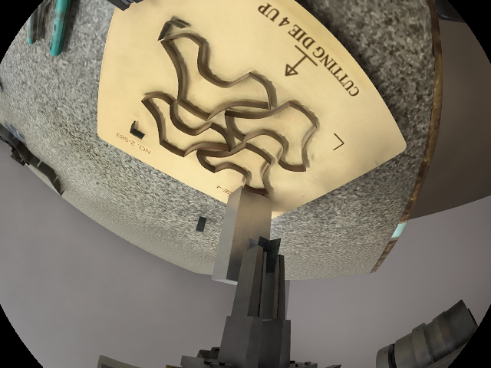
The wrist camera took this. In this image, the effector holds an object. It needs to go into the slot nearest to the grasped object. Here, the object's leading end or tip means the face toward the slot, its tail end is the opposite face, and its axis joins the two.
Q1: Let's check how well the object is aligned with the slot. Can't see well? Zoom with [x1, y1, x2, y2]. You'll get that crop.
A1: [200, 220, 300, 320]
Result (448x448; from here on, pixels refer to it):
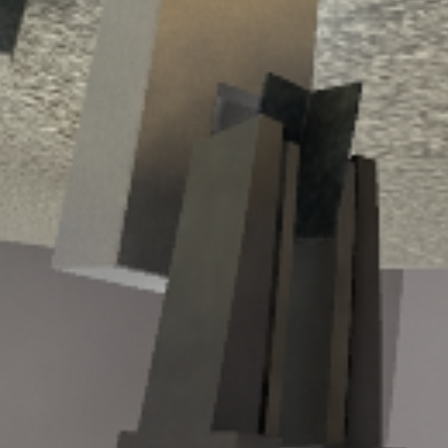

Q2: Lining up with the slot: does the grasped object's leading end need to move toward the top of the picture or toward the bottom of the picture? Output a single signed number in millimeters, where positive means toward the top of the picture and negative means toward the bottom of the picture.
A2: 0.2

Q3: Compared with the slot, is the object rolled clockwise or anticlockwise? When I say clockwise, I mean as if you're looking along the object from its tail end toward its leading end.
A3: clockwise

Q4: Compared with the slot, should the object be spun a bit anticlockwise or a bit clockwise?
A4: anticlockwise

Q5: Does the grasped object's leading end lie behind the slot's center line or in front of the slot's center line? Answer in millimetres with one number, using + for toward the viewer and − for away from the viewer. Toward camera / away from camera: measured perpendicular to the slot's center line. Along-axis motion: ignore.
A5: 9.1

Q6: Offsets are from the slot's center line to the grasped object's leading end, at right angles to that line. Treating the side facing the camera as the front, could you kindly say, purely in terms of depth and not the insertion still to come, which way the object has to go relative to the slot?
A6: Toward the back

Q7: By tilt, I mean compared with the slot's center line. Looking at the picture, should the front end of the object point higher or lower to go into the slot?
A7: lower

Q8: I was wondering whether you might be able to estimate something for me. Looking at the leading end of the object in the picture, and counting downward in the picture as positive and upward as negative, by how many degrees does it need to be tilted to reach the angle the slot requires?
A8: +5°

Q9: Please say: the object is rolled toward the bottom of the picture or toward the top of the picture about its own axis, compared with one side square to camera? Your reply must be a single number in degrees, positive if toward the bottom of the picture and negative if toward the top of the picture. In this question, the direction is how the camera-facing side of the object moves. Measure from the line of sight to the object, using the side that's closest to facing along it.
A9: -23

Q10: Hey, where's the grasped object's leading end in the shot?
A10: x=272, y=158

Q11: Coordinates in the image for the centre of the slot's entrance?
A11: x=238, y=165

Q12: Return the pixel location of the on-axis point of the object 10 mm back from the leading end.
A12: x=315, y=153

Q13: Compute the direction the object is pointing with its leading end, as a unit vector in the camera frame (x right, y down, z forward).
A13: [-0.54, 0.36, 0.76]

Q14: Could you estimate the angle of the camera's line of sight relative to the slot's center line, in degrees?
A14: 37°

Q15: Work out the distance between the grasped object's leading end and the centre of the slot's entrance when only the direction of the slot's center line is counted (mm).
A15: 20.5 mm

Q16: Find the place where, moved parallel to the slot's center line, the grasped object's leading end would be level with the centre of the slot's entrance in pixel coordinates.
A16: x=196, y=175
